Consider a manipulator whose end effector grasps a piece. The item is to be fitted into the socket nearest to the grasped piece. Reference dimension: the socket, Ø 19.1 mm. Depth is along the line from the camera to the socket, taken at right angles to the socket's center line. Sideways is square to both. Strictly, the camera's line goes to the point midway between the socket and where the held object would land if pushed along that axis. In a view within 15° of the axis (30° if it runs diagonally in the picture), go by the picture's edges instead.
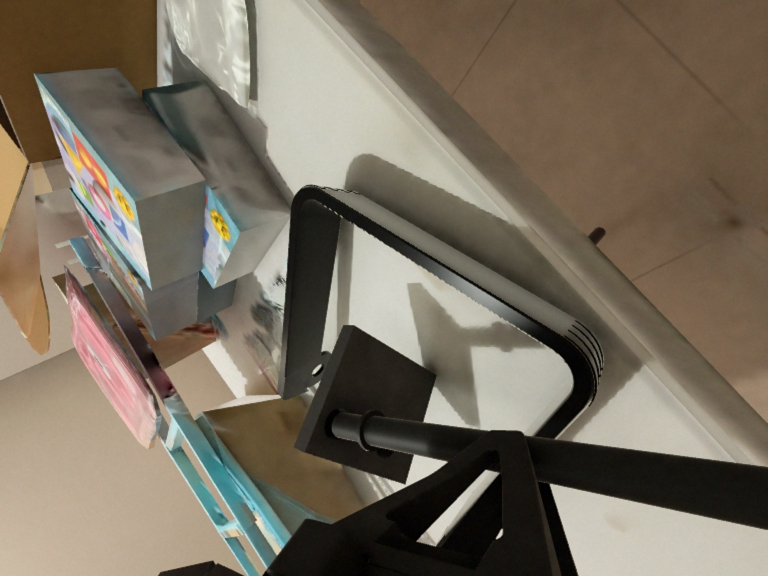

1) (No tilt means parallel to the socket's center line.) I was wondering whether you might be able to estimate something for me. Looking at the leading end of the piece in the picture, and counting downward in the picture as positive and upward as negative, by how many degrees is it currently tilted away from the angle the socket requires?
+5°
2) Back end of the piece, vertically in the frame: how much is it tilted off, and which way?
5°, up
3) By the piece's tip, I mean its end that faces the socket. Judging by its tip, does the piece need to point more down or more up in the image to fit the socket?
up
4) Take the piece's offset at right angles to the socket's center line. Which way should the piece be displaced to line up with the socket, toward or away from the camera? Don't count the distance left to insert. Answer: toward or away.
away
